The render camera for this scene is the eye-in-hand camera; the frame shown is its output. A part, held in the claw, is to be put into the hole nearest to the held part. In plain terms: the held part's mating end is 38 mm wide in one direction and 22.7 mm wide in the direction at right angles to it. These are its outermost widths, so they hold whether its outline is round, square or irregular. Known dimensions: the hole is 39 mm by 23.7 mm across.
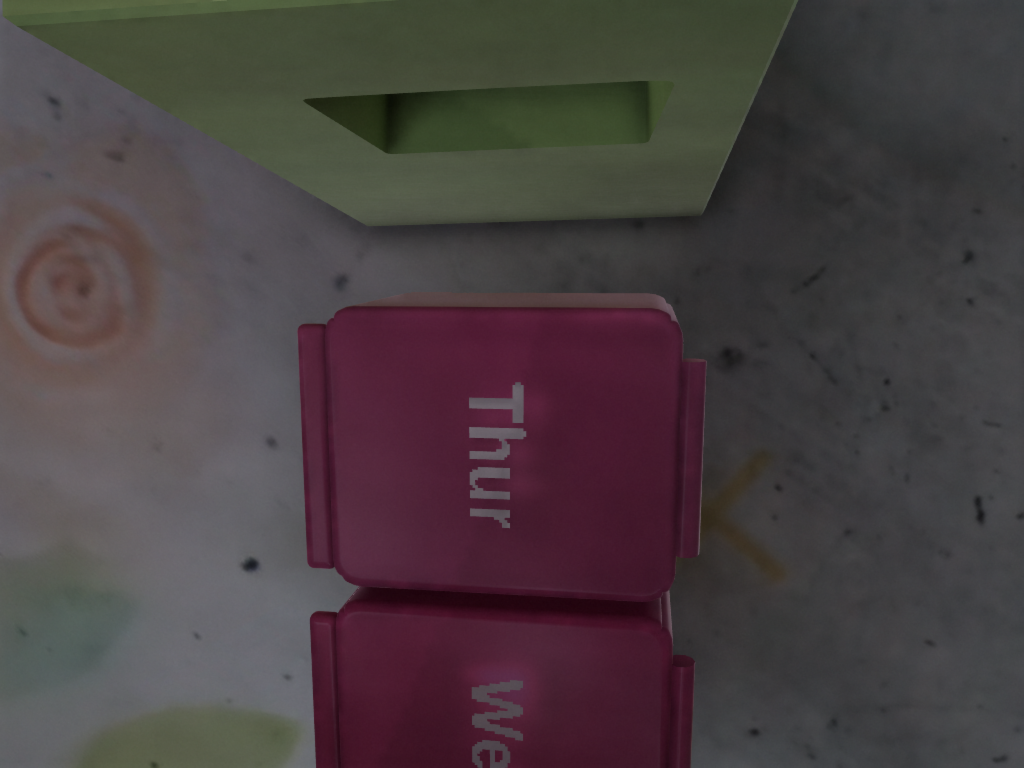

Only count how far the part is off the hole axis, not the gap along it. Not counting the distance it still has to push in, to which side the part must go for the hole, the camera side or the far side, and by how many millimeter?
To the far side, 11.9 mm.
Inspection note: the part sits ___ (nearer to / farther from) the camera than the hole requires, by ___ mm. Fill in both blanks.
Nearer to, 11.9 mm
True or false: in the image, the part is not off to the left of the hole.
True
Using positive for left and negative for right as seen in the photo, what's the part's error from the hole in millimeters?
-1.5 mm
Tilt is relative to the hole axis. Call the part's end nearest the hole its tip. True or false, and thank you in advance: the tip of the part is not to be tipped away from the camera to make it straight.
False
